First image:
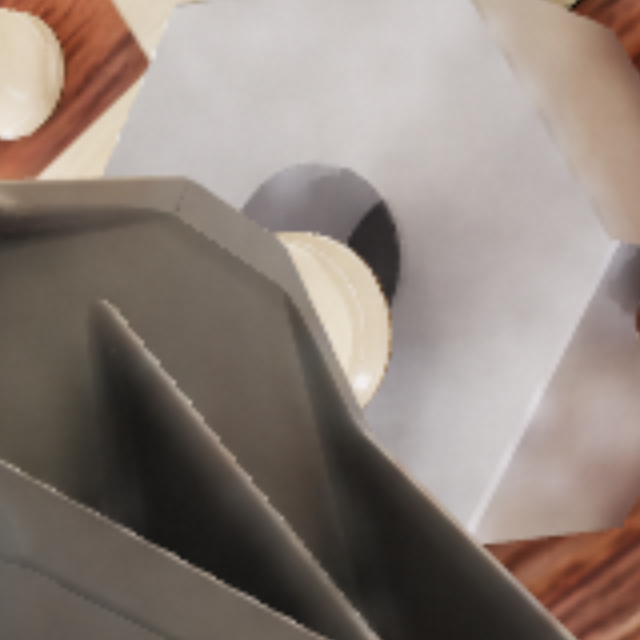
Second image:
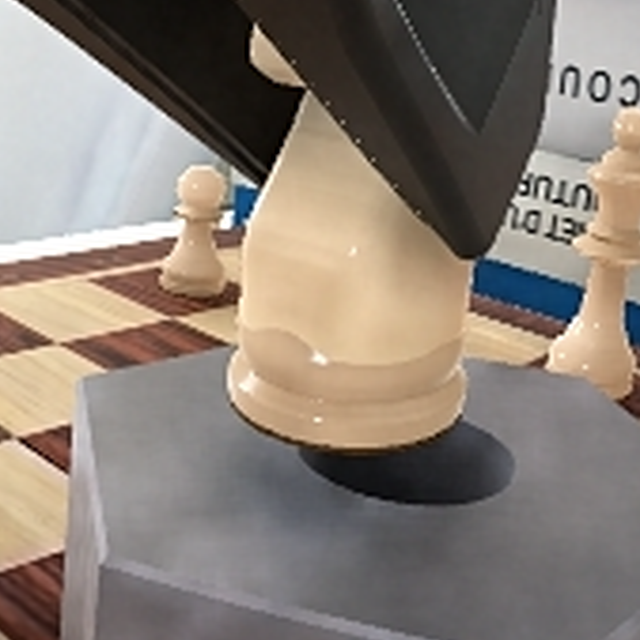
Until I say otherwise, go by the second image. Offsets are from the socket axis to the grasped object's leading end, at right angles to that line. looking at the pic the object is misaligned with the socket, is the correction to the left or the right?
to the right
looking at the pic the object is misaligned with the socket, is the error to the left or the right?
to the left
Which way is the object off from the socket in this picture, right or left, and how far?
Left, 5.4 mm
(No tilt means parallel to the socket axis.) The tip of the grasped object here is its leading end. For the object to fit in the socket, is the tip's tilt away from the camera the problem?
Yes
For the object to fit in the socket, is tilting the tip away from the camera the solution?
No
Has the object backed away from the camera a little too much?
No
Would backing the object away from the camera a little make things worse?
No
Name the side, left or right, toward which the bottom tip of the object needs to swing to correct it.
left
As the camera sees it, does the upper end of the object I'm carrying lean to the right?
No
